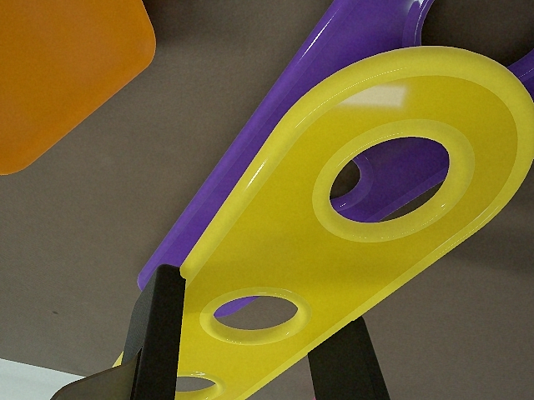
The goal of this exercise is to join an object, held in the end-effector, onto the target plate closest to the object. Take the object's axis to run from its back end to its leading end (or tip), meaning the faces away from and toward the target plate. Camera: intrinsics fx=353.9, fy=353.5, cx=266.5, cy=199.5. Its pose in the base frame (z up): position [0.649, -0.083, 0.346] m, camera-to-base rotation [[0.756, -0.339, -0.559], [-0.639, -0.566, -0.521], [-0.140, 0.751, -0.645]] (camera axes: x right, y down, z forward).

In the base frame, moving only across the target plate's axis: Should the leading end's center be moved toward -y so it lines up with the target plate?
yes
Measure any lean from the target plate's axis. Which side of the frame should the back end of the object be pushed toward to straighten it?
Left
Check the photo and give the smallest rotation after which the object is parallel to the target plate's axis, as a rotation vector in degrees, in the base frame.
[-3, -14, 0]
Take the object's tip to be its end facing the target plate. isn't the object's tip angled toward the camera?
no
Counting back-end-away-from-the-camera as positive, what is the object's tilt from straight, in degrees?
-8 degrees
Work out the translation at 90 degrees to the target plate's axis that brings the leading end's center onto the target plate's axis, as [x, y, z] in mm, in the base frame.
[-0.2, -0.6, 0.0]
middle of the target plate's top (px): [270, 223]
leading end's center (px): [255, 307]
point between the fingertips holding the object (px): [255, 298]
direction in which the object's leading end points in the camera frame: [-0.08, -0.67, 0.73]
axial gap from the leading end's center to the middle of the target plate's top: 3.01 cm
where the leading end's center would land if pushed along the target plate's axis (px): [270, 222]
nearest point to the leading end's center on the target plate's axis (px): [256, 308]
